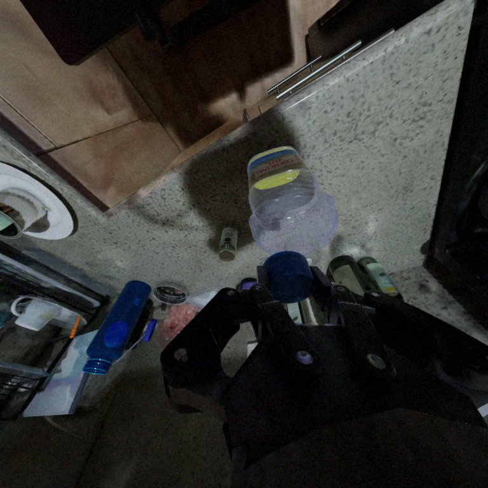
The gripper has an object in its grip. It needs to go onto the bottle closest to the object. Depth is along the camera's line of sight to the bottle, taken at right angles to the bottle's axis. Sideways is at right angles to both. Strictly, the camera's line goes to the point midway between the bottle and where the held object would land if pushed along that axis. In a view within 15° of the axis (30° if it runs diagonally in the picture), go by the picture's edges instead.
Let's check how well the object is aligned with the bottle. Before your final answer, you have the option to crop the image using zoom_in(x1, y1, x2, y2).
zoom_in(200, 180, 350, 330)
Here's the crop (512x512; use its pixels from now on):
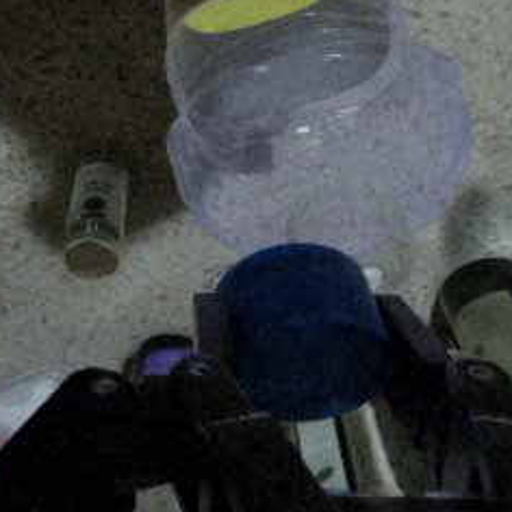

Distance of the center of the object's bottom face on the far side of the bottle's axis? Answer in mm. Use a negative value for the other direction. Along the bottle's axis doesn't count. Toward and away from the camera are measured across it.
-13.5

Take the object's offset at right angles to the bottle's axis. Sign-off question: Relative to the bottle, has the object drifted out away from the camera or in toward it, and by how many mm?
In toward the camera, 13.5 mm

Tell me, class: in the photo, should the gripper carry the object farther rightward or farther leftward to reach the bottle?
It should carry it farther rightward.

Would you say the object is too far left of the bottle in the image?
Yes
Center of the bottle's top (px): [356, 271]
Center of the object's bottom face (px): [288, 295]
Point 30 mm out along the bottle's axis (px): [383, 355]
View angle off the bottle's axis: 49°
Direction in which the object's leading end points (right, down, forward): [-0.01, -0.67, 0.75]
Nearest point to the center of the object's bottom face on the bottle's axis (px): [368, 310]
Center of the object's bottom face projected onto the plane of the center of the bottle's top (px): [280, 256]
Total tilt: 2°
